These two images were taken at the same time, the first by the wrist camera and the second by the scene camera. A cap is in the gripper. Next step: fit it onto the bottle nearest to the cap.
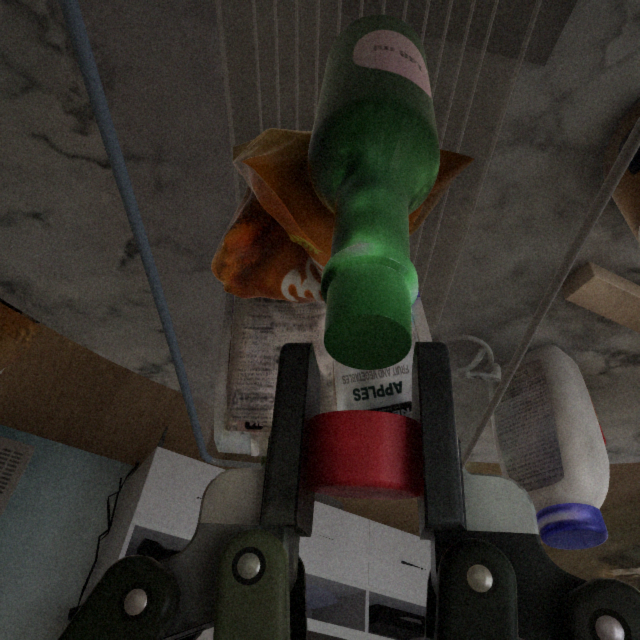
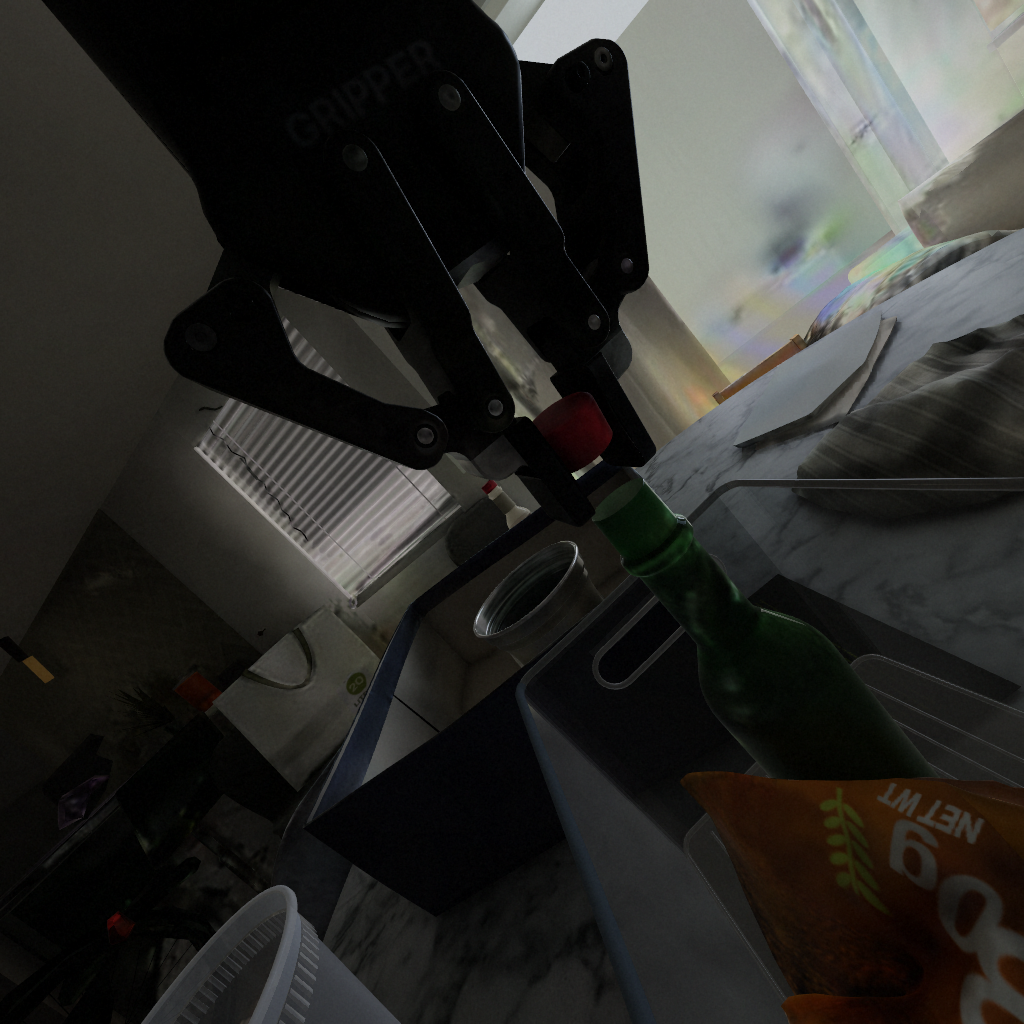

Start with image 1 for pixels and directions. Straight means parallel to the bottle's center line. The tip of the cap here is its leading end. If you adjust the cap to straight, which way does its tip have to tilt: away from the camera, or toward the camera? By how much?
Away from the camera, 17 degrees
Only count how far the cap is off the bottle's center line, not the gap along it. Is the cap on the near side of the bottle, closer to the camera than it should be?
No
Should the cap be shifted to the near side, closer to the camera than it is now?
Yes
